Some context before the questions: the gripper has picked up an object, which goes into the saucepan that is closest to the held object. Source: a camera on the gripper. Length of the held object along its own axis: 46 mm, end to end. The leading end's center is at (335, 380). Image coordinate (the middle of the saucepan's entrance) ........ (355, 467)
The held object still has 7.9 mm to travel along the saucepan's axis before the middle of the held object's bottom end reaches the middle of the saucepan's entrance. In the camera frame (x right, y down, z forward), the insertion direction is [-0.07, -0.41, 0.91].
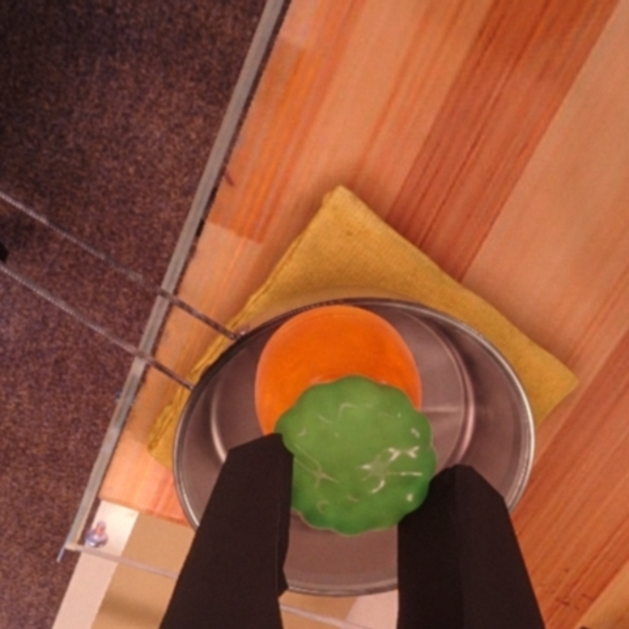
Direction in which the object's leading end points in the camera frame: [-0.05, -0.37, 0.93]
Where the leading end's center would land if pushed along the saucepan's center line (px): (331, 367)
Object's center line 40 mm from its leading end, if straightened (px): (357, 474)
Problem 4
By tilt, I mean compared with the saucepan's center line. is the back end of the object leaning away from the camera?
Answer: no
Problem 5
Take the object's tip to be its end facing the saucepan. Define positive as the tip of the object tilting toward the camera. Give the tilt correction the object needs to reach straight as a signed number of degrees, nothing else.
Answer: 3
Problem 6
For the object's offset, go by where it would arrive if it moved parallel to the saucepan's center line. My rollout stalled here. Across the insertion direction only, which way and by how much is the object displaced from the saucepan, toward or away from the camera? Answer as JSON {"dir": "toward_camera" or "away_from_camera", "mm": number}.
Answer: {"dir": "toward_camera", "mm": 30.6}
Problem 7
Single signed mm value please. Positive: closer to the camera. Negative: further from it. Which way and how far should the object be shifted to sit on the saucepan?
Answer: -30.6
